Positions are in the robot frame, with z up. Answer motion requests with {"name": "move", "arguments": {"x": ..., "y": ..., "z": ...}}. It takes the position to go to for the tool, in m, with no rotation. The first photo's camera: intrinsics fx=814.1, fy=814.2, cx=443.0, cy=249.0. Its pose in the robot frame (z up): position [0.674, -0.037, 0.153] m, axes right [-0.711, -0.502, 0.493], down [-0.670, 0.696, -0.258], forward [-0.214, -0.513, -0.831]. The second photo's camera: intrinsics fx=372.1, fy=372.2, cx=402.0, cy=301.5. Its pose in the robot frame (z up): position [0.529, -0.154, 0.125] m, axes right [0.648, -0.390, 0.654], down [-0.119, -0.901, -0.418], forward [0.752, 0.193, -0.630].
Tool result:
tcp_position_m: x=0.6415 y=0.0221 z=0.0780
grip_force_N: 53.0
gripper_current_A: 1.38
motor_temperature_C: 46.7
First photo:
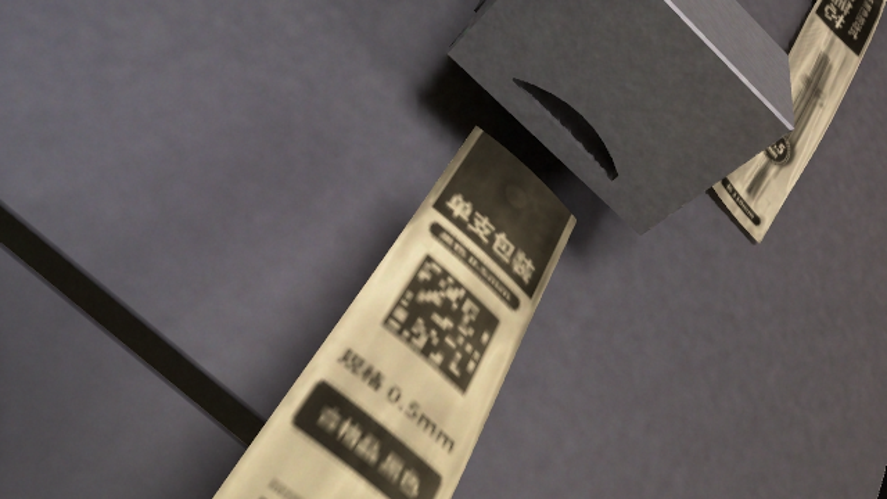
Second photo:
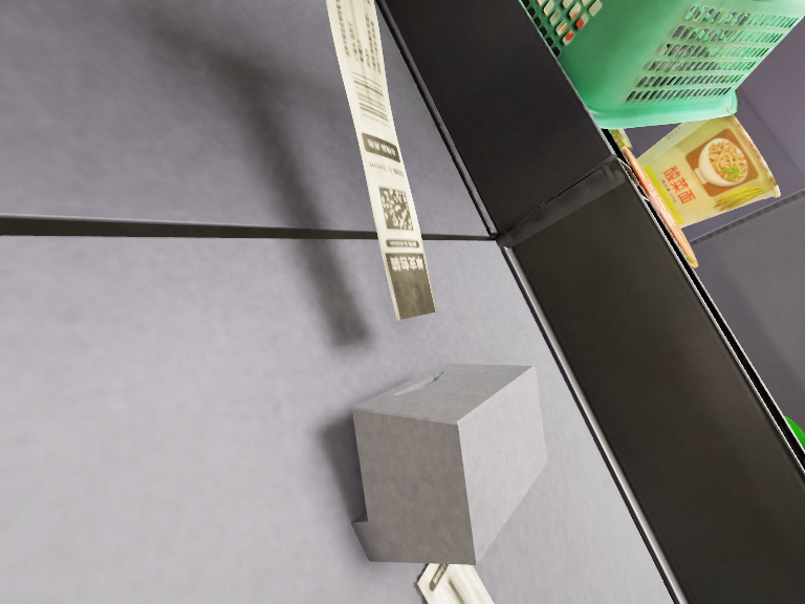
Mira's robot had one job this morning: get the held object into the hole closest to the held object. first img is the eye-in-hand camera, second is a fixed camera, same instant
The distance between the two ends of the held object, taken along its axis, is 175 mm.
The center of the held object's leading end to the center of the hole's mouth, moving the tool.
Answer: {"name": "move", "arguments": {"x": 0.6376, "y": -0.0018, "z": 0.0706}}
